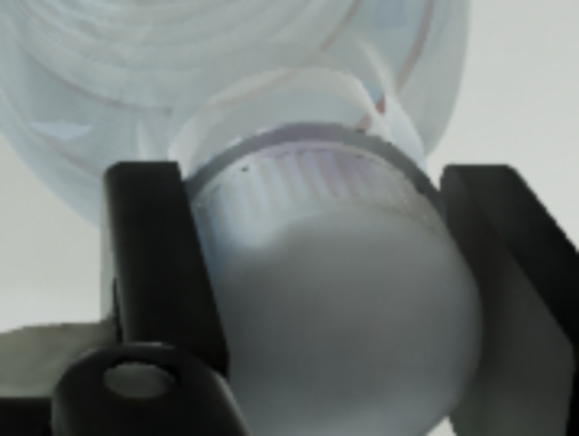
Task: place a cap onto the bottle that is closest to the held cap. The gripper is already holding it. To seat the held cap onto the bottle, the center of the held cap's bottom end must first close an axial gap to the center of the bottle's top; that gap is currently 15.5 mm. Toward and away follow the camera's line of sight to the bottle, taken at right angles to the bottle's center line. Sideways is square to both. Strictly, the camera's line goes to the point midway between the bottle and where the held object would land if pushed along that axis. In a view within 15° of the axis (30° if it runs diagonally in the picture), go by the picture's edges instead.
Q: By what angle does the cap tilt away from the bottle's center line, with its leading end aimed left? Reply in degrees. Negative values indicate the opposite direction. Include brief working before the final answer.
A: Leading end at [301, 257]
10 mm back along its center line: [321, 308]
If it were straight, that would be at [323, 311]
The difference has a component of 0.6 px left
At about 11.64 px/mm, that's 0.6 / 11.64 = 0.1 mm
Its rear end leans asin(0.1 / 10) = 1° that way, so its leading end points right
Final answer: -1
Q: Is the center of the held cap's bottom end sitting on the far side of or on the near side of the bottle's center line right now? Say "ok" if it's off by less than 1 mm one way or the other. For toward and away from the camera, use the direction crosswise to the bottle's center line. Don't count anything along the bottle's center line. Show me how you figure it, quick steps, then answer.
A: Leading end at [301, 257], bottle at [293, 191]
Gap along the axis ≈ 15.5 mm
Pushed straight on, it lands at [271, 185]
Its miss has a component of 14.4 px to the near side
Scale that way ≈ 8.98 px/mm
Offset = 14.4 / 8.98 = 1.6 mm
Final answer: Near side
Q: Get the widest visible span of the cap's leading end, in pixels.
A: 301 px
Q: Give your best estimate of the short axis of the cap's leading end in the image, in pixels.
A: 267 px
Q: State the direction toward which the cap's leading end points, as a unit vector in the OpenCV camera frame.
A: [-0.01, -0.32, 0.95]
